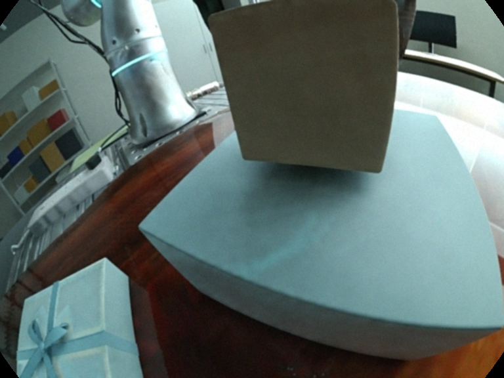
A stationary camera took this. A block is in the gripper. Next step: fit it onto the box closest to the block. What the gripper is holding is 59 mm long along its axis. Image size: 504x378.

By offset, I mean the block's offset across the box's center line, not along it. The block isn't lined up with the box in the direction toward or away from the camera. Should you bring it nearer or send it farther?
Nearer

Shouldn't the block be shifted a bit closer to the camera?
Yes

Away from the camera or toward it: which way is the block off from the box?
away

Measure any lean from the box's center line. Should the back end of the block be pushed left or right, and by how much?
Left, 3°

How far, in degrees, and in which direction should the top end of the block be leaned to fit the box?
3° to the left

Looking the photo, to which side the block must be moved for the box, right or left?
Right

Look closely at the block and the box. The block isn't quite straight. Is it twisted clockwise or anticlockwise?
anticlockwise

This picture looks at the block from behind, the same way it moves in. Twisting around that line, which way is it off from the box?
Counterclockwise.

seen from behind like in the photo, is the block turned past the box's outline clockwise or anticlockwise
anticlockwise
